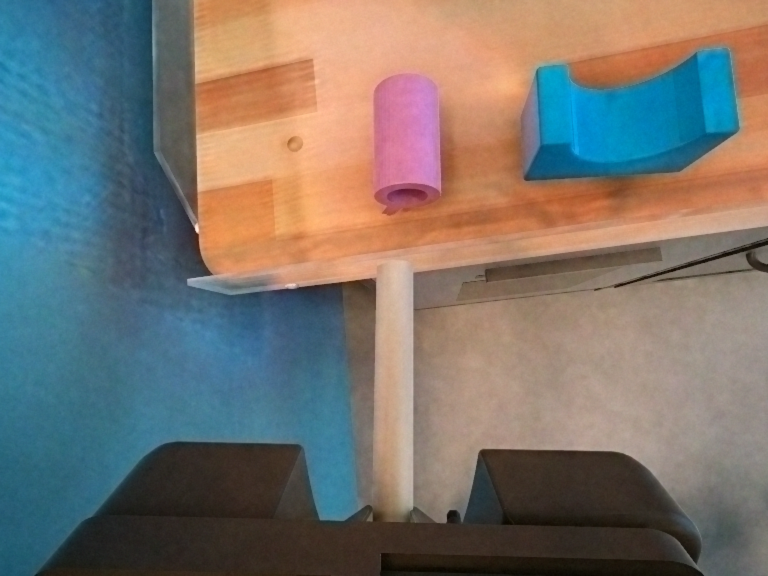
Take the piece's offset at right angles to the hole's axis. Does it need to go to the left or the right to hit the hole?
right

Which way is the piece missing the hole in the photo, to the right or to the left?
It's missing it to the left.

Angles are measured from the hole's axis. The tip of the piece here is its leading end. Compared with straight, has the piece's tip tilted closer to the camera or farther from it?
Farther from the camera.

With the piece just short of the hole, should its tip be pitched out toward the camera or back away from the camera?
Out toward the camera

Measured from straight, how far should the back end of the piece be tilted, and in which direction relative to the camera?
3°, away from the camera

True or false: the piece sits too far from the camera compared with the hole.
True

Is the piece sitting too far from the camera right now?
Yes

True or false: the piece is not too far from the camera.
False
